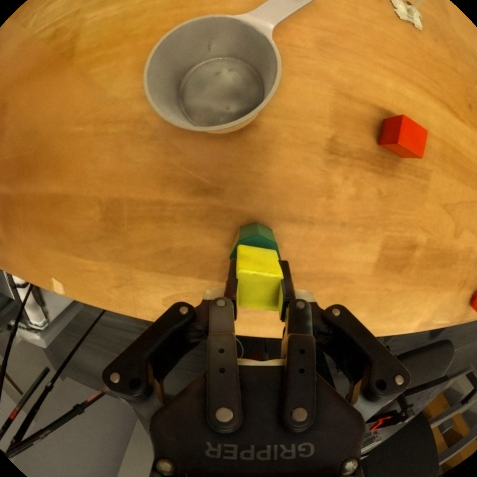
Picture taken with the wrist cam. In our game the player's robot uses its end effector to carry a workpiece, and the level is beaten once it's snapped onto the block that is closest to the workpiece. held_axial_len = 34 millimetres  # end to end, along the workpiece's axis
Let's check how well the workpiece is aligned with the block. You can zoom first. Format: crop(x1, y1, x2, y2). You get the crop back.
crop(210, 210, 310, 310)
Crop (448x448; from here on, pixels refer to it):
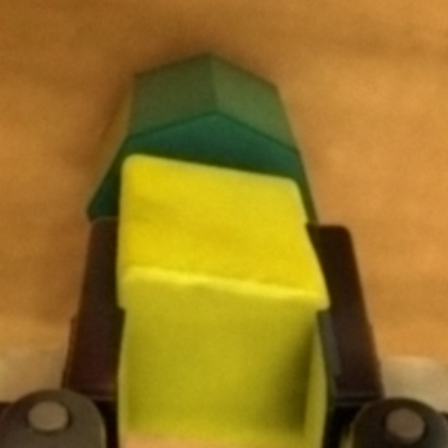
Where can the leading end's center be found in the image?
x=209, y=242
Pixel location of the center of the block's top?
x=204, y=224
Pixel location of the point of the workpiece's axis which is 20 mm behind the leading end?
x=215, y=312
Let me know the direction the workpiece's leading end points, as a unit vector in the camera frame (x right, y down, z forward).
[0.03, -0.41, 0.91]
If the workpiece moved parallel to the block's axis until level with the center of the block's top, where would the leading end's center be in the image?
x=208, y=234
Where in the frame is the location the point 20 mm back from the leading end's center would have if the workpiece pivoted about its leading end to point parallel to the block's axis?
x=213, y=302
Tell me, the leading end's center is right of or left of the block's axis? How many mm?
1 mm right
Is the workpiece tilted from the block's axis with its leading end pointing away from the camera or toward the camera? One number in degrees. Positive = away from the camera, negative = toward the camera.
-5
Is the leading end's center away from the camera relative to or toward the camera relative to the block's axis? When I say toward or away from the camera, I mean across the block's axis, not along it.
Away
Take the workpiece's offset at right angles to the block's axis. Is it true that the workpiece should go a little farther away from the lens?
No
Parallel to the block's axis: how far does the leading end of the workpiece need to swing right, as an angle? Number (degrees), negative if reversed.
0
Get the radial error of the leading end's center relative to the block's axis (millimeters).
2
